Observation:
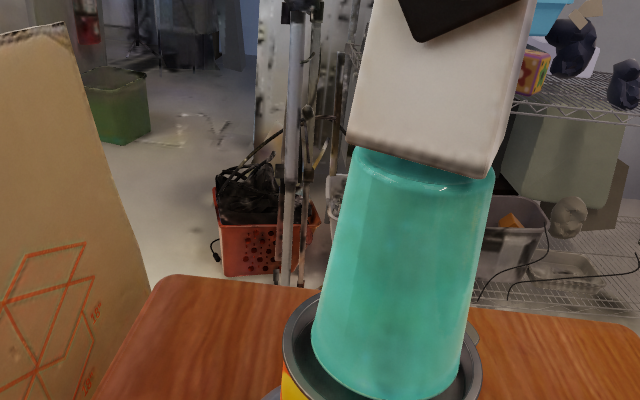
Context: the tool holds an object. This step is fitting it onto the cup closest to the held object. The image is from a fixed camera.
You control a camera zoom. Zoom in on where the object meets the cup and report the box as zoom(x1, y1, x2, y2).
zoom(330, 0, 570, 240)
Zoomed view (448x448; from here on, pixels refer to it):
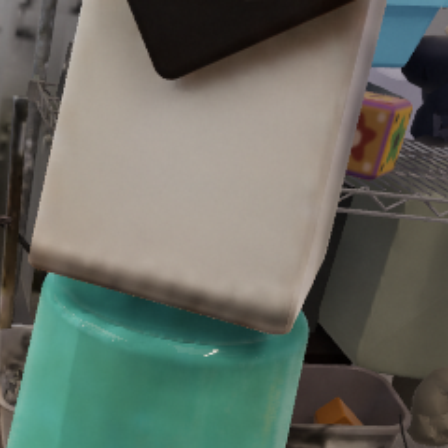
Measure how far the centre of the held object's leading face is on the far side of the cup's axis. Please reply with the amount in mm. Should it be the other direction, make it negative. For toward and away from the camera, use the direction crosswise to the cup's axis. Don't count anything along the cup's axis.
0.4
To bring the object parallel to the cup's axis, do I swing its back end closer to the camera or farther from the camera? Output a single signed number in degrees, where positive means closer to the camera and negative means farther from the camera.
-1.0
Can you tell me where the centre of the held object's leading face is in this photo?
[183, 261]
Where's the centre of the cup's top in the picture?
[175, 293]
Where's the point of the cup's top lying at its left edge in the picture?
[47, 268]
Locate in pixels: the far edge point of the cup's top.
[184, 252]
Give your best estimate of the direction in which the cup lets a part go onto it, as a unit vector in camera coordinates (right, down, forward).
[-0.10, 0.88, 0.46]
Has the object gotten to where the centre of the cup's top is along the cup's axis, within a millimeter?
No
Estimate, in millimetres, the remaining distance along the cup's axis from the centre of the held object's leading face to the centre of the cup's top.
4.7 mm
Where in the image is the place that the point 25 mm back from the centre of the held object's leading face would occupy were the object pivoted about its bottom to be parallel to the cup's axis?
[222, 81]
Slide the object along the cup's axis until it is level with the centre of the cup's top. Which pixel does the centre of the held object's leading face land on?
[177, 292]
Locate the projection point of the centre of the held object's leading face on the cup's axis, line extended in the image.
[182, 262]
